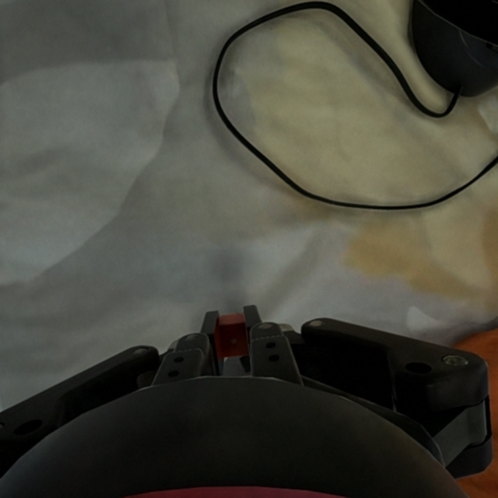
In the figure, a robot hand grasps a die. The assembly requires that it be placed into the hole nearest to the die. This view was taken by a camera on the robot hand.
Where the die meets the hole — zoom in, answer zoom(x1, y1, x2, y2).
zoom(170, 280, 300, 410)
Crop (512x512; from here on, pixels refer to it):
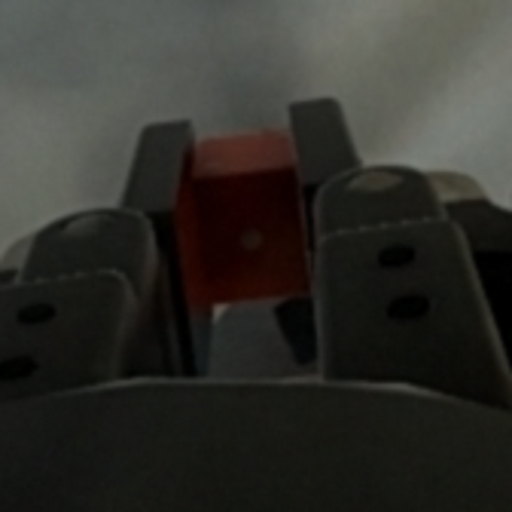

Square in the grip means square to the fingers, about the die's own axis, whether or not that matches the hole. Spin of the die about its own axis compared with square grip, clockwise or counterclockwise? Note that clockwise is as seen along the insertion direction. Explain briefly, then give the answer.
Across its leading end, its midline runs from (205, 281) to (331, 268)
Square in the fingers, that would run from (205, 284) to (331, 264)
So it's rolled about 7° clockwise
Final answer: Clockwise

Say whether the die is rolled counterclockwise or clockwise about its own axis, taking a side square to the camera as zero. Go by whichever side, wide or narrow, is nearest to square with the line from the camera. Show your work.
Across its leading end, its midline runs from (205, 281) to (331, 268)
Square to the camera, that would run from (205, 286) to (331, 263)
So it's rolled about 10° clockwise
Final answer: Clockwise

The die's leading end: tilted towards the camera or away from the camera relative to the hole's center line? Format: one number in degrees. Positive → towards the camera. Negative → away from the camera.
1

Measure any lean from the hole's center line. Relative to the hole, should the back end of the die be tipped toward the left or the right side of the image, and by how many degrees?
Toward the left side, 15 degrees

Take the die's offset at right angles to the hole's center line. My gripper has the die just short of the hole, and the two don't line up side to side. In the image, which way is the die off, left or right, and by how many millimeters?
Left, 7.3 mm

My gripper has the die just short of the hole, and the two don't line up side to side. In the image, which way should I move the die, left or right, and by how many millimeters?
Right, 7.3 mm

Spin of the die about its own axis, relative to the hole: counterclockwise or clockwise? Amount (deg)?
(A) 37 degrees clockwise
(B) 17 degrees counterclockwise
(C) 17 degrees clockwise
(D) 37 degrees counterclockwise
C

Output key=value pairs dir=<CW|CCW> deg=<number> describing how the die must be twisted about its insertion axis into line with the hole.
dir=CCW deg=17

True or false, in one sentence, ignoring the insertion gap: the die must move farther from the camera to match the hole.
True, it must move farther from the camera.
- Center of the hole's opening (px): (346, 304)
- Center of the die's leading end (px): (268, 274)
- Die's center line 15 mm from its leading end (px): (250, 160)
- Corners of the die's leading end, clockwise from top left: (215, 254), (335, 241), (327, 296), (195, 310)
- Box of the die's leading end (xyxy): [195, 241, 335, 310]
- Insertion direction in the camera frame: [0.39, 0.90, 0.19]
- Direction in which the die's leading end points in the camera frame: [0.15, 0.98, 0.14]
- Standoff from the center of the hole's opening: 9.3 mm
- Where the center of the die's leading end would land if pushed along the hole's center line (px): (297, 337)
